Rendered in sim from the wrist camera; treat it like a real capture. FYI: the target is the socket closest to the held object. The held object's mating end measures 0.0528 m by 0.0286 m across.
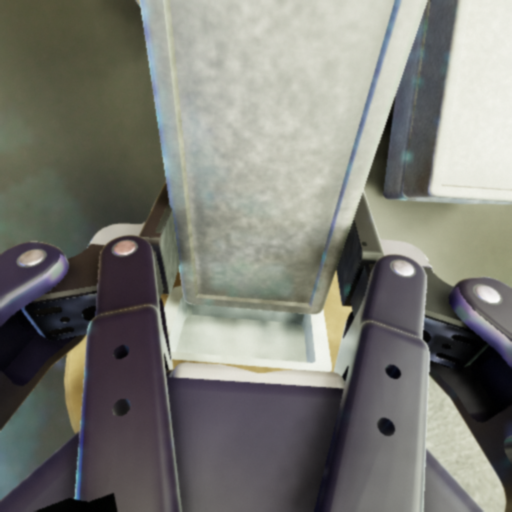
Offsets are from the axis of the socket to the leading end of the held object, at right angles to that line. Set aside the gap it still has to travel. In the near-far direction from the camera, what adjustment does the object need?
Move it nearer the camera.
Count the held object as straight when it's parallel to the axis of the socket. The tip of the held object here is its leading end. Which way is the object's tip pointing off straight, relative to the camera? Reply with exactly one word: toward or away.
away
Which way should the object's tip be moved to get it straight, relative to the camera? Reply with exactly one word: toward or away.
toward
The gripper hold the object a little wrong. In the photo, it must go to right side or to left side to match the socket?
Left side
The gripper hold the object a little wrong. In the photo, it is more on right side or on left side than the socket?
Right side
